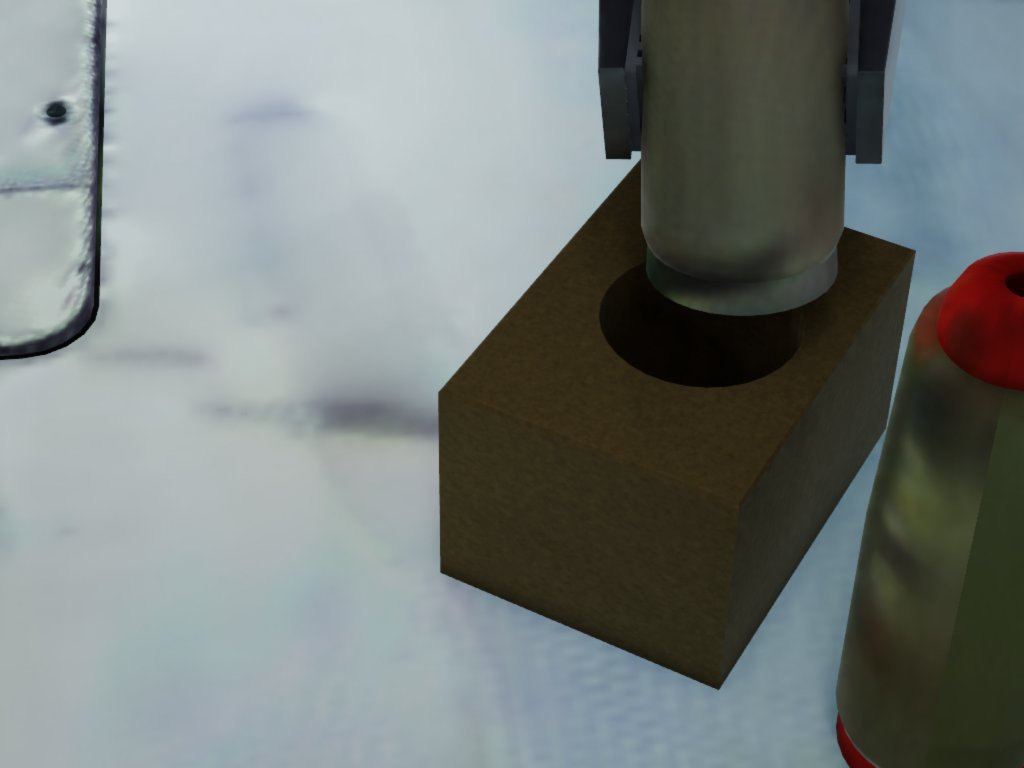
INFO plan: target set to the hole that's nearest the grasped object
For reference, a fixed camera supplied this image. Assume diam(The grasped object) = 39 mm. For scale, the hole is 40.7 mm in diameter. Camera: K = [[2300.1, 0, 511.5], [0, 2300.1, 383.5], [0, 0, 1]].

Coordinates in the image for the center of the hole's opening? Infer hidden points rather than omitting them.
(701, 318)
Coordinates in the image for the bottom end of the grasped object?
(741, 267)
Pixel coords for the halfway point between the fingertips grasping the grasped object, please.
(741, 108)
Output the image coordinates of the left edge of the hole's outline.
(599, 308)
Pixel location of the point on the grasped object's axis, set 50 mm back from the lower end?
(744, 30)
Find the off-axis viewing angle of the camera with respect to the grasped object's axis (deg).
60°
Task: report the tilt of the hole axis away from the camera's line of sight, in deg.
50°
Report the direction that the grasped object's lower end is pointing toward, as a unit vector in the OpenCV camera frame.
[0.04, 0.84, 0.53]
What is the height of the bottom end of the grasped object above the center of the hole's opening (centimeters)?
1.14 cm
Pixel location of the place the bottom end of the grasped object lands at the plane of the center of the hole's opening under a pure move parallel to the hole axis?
(737, 311)
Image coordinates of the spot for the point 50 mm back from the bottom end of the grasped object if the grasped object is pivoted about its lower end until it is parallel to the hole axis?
(763, 53)
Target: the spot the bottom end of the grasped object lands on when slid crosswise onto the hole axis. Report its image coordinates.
(705, 273)
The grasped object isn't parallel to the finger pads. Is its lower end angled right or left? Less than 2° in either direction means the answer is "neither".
neither
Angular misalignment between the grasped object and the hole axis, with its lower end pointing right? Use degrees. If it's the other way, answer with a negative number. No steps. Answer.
4
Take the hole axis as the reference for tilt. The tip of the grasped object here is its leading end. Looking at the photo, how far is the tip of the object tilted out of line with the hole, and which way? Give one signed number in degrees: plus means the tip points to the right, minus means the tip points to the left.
4°
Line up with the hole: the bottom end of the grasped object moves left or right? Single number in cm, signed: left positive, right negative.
0.68
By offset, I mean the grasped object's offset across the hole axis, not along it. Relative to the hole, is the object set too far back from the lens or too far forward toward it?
Too far back from the lens, 3.1 mm.
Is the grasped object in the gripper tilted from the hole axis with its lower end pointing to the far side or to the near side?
near side
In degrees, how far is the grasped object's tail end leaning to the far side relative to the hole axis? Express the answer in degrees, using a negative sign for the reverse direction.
9
